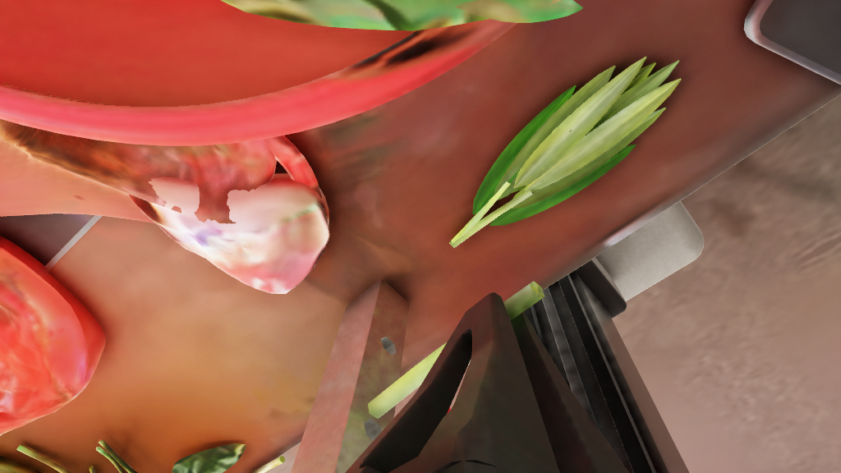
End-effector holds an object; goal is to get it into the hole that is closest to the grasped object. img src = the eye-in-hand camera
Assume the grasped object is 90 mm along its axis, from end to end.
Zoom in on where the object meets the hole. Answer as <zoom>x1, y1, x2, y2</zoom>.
<zoom>320, 360, 430, 470</zoom>
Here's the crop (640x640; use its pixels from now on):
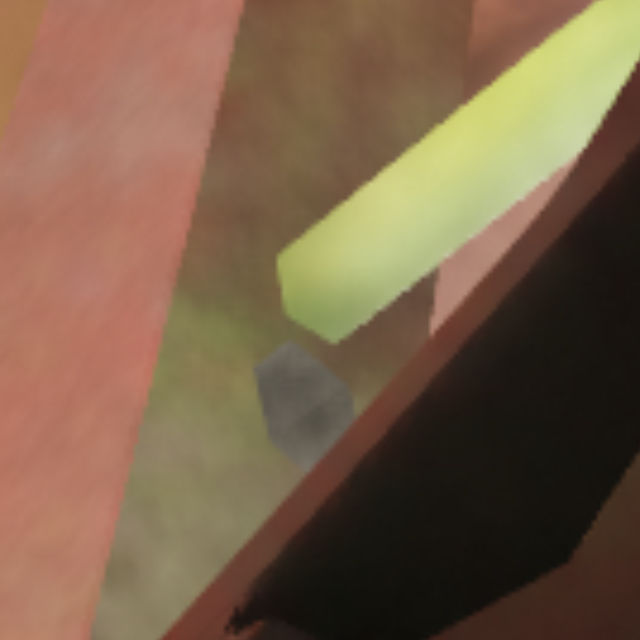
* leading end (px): [323, 287]
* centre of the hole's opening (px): [310, 413]
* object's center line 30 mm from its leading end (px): [578, 98]
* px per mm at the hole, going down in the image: 15.1
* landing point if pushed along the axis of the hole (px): [256, 333]
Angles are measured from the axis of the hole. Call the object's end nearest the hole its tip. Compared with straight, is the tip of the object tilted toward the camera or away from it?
The tip is tilted 16° away from the camera.
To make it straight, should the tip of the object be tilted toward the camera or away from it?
The tip should be tilted 16° toward the camera.
